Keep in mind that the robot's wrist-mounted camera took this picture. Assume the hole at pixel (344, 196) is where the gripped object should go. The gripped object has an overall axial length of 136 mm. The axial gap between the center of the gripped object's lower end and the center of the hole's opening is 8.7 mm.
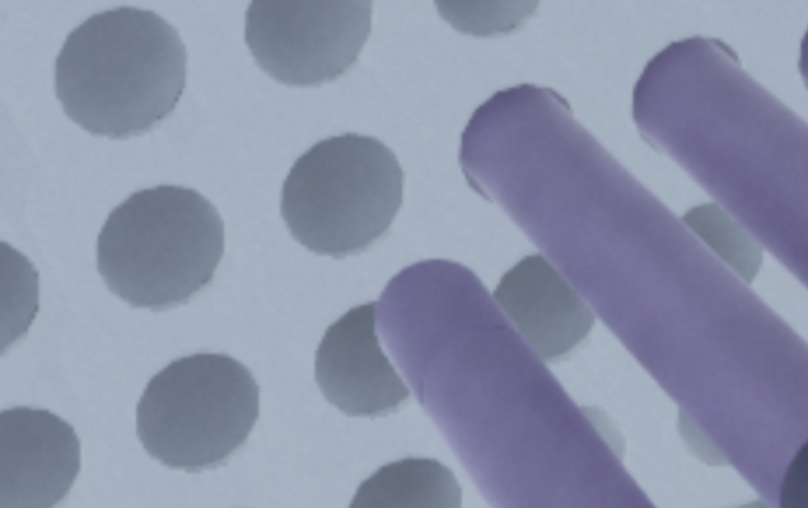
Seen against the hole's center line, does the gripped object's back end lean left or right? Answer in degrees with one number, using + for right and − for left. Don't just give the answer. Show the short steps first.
Leading end at (426,306)
20 mm back along its center line: (512,427)
If it were straight, that would be at (519,425)
The difference has a component of 7.6 px left
At about 14.52 px/mm, that's 7.6 / 14.52 = 0.5 mm
Its back end leans asin(0.5 / 20) = 1° that way, so its leading end points right
=> -1
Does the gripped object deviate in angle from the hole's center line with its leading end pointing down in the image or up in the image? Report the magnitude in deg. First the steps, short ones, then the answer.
Leading end at (426,306)
20 mm back along its center line: (512,427)
If it were straight, that would be at (519,425)
The difference has a component of 0.0 px down in the image
At about 13.5 px/mm, that's 0.0 / 13.5 = 0.0 mm
Its back end leans asin(0.0 / 20) = 0° that way
=> 0°
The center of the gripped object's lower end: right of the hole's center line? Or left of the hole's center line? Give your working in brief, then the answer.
Leading end at (426,306), hole at (344,196)
Gap along the axis ≈ 8.7 mm
Pushed straight in, it lands at (389,260)
Its miss has a component of 42.1 px right
Scale that way ≈ 13.25 px/mm
Offset = 42.1 / 13.25 = 3.2 mm
=> Right
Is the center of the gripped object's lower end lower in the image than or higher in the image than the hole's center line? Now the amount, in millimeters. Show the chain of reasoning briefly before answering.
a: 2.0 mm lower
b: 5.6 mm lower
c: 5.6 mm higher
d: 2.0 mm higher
Leading end at (426,306), hole at (344,196)
Gap along the axis ≈ 8.7 mm
Pushed straight in, it lands at (389,260)
Its miss has a component of 70.2 px down in the image
Scale that way ≈ 12.55 px/mm
Offset = 70.2 / 12.55 = 5.6 mm
=> b
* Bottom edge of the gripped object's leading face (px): (428,360)
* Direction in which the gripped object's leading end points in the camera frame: [-0.35, -0.41, 0.84]
